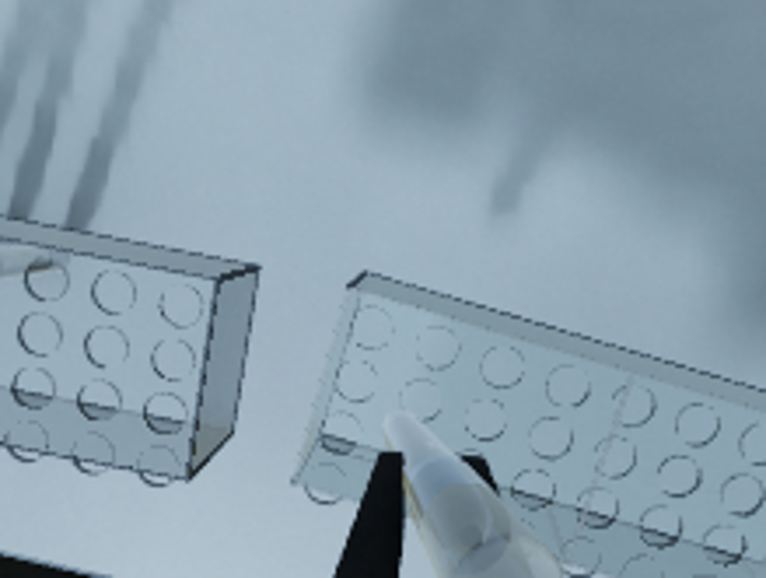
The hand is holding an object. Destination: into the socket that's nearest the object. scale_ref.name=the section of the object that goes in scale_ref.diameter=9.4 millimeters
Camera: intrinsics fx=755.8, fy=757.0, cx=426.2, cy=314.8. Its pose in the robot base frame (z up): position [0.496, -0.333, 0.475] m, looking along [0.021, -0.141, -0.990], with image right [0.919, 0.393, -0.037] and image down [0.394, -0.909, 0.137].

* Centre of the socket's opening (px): (421, 401)
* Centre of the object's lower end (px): (400, 428)
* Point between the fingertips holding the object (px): (422, 462)
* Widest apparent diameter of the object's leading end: 38 px
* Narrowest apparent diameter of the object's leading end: 37 px
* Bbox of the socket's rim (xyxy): [400, 380, 442, 421]
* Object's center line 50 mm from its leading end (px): (418, 455)
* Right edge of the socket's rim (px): (442, 401)
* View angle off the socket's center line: 14.6°
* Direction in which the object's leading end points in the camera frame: [-0.10, 0.05, 0.99]
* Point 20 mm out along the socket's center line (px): (417, 420)
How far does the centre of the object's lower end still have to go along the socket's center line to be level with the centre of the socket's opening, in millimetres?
Unclear when looking along the axis: about 8 to 30 mm. A side view would help.
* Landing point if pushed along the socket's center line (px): (405, 408)
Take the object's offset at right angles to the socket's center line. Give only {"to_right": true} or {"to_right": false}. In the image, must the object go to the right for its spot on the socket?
{"to_right": true}
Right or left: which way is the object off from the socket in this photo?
It's off to the left.
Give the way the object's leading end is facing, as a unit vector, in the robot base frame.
[-0.05, -0.22, -0.97]
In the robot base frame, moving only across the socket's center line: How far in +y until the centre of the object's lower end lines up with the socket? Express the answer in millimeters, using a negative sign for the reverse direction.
4
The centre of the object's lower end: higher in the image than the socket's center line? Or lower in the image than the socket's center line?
Lower
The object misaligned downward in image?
Yes
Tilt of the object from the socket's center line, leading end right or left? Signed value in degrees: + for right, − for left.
-7.8
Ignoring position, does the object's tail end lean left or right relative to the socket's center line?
Right
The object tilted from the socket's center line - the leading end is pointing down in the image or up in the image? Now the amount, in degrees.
Down, 10.5°
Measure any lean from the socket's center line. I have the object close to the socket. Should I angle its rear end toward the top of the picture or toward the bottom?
Bottom
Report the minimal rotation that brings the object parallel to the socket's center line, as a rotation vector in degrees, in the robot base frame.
[13, -3, 0]
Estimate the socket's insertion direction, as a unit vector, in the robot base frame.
[0.00, 0.00, -1.00]
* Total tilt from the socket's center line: 13.1°
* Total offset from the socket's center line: 5 mm
